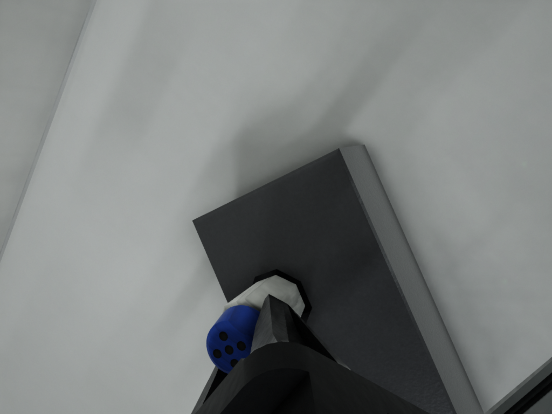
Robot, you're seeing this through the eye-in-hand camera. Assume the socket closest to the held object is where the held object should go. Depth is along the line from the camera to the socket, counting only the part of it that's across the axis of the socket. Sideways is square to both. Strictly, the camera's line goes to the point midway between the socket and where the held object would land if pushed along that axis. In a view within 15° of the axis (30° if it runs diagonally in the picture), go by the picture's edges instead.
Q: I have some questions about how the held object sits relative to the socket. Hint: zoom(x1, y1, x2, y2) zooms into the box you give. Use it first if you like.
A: zoom(220, 230, 390, 400)
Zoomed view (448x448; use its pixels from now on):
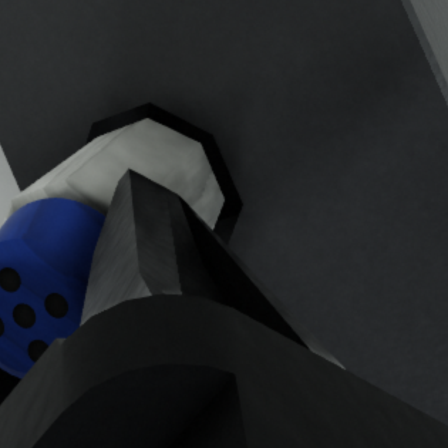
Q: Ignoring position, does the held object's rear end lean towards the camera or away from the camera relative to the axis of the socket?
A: Towards
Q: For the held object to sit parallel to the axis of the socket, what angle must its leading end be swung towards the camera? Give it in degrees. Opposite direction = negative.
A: 8
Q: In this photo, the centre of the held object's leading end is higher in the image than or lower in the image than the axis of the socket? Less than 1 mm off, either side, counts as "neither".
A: neither
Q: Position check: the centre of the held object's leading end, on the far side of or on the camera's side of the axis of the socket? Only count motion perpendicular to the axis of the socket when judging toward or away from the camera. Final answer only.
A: Camera's side
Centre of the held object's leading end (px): (153, 190)
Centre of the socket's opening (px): (155, 192)
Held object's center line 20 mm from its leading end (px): (106, 236)
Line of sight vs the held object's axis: 27 degrees
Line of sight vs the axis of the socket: 35 degrees
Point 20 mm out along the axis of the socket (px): (94, 244)
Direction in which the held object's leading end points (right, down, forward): [0.33, -0.10, 0.94]
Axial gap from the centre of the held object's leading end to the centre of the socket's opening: 4.0 mm
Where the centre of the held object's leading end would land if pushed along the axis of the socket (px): (164, 180)
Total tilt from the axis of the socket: 8 degrees
